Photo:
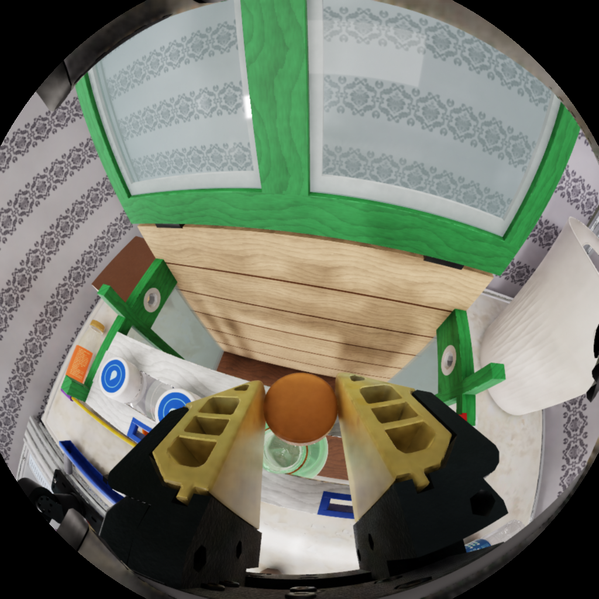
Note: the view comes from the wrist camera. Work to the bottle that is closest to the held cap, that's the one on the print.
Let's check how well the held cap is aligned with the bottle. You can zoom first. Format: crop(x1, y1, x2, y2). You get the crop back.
crop(220, 330, 380, 490)
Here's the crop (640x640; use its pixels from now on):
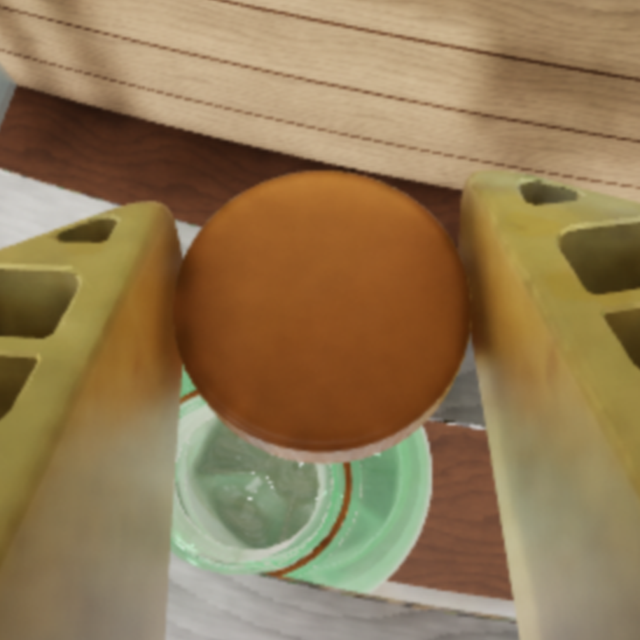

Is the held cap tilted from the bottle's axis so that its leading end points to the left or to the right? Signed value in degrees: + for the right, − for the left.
0

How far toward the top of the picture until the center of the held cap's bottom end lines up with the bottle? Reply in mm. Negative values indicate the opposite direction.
-18.1

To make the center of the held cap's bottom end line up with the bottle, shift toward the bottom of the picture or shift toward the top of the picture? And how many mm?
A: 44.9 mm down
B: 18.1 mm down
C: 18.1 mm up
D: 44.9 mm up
B
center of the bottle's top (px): [232, 482]
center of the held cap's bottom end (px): [324, 330]
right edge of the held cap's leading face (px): [462, 326]
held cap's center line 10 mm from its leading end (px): [322, 309]
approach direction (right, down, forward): [0.03, 0.58, 0.82]
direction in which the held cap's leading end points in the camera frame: [0.03, 0.64, 0.77]

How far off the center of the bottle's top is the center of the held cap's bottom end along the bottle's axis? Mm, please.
Unclear when looking along the axis: roughly 10 to 23 mm. A look from the side would settle it.
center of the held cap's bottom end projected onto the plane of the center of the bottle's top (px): [327, 349]
